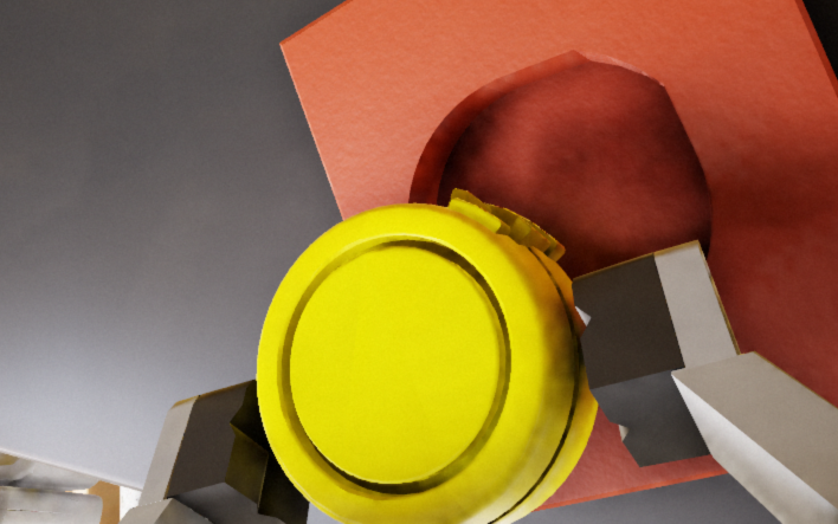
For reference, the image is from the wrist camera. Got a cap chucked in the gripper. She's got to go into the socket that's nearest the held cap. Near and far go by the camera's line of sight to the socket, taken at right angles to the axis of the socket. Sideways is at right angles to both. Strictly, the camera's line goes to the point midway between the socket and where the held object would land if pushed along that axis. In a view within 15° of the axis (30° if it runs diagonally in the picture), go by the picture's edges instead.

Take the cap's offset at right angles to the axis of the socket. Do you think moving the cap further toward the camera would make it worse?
No
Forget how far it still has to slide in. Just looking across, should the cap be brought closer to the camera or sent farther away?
closer
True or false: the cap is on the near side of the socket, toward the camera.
False
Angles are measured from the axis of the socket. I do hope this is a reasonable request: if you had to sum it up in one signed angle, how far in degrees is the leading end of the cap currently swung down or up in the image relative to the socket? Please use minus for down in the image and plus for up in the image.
-16°
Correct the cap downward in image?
No
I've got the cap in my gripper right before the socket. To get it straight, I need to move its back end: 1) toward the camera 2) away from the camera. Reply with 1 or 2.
2
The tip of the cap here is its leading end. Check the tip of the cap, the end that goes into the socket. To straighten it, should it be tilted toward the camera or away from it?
Toward the camera
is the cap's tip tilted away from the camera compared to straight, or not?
yes
